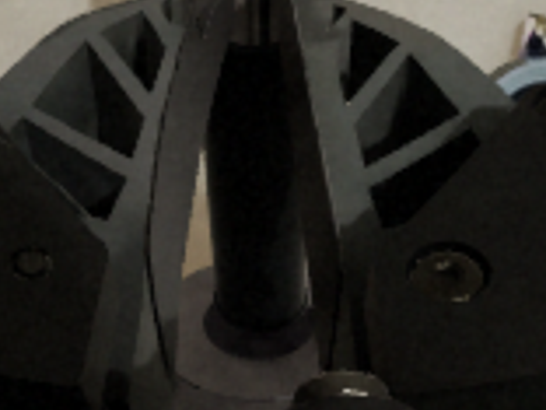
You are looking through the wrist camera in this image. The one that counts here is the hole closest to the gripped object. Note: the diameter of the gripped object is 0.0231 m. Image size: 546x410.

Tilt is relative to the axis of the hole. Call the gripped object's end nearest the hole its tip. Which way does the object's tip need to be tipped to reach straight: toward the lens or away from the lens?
Toward the lens, by 7°.
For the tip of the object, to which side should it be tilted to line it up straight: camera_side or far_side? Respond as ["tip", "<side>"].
["tip", "camera_side"]
